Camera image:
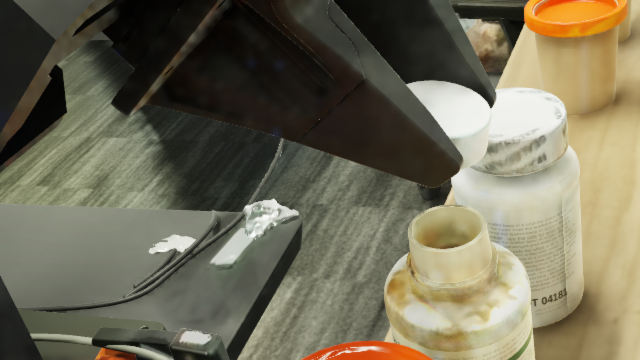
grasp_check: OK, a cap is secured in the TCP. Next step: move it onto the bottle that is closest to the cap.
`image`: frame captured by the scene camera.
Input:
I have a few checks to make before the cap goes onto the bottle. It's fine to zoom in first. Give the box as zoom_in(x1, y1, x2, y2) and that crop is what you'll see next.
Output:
zoom_in(320, 70, 540, 290)
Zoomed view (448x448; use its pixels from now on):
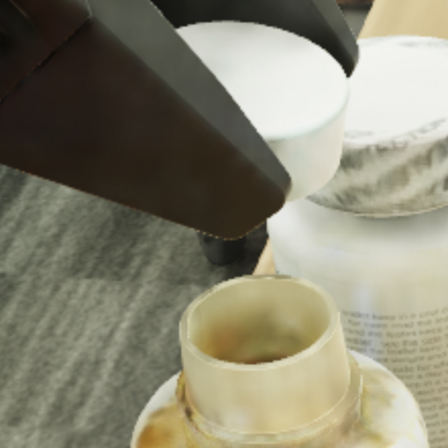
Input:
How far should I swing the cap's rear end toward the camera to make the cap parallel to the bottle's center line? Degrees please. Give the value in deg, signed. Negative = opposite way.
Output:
-5
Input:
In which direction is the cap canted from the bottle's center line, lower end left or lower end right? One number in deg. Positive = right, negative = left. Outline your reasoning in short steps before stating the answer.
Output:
Lower end at (232, 145)
10 mm back along its center line: (242, 79)
If it were straight, that would be at (222, 76)
The difference has a component of 19.2 px right
At about 8.14 px/mm, that's 19.2 / 8.14 = 2.4 mm
Its rear end leans asin(2.4 / 10) = 14° that way, so its lower end points left
Answer: -14
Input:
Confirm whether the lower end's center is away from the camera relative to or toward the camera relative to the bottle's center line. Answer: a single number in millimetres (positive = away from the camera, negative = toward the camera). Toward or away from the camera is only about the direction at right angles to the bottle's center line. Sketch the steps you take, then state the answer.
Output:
Lower end at (232, 145), bottle at (258, 319)
Gap along the axis ≈ 28.0 mm
Pushed straight on, it lands at (257, 320)
Its miss has a component of 1.4 px toward the camera
Scale that way ≈ 4.37 px/mm
Offset = 1.4 / 4.37 = 0.3 mm
Answer: -0.3
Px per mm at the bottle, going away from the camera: 4.4
